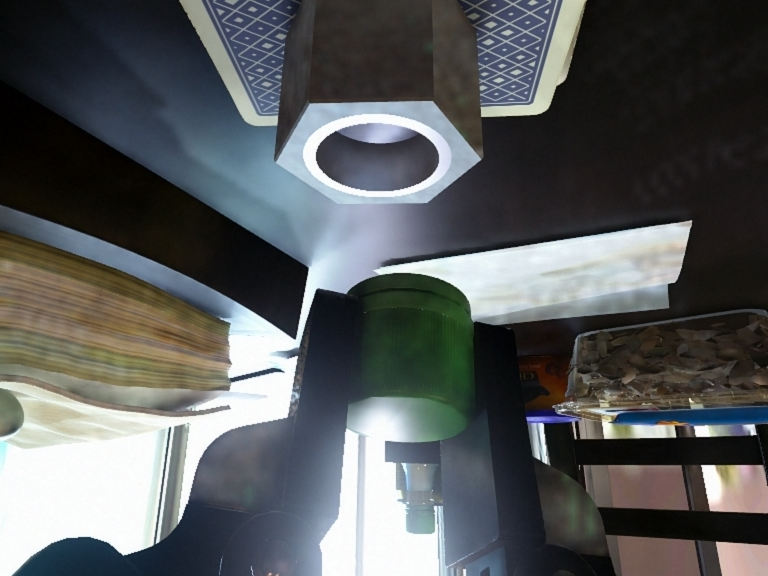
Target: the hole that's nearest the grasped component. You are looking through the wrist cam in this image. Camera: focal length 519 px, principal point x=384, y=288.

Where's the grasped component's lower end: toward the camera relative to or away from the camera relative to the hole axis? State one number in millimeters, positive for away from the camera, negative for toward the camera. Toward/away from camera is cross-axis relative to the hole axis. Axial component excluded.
0.1

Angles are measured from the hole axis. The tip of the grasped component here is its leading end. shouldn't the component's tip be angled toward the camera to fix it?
yes

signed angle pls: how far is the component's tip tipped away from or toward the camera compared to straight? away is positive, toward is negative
+15°

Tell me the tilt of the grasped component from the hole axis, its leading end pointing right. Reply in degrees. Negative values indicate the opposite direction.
2

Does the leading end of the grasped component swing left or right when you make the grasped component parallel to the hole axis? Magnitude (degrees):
left, 2 degrees
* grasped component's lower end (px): x=406, y=309
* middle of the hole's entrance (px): x=377, y=161
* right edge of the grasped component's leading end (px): x=470, y=312
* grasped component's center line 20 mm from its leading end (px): x=402, y=407
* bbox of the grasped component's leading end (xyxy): [342, 271, 470, 340]
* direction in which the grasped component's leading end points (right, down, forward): [0.06, -0.83, 0.56]
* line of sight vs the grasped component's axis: 58 degrees
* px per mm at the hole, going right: 4.6
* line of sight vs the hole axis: 58 degrees
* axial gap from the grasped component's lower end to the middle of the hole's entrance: 33.4 mm
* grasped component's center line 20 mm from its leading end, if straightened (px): x=405, y=414
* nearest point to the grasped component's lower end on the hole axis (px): x=374, y=309
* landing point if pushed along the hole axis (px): x=406, y=161
